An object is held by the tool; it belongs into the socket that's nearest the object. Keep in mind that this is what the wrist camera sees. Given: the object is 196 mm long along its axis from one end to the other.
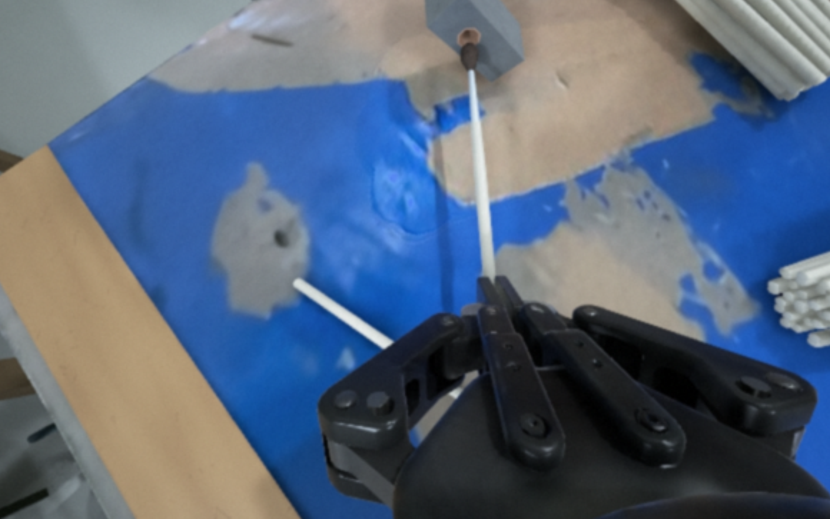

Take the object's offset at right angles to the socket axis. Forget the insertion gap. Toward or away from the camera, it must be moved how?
Toward the camera
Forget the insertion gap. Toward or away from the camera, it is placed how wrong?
Too far away from the camera
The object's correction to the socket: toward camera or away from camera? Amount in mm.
Toward camera, 3.6 mm.
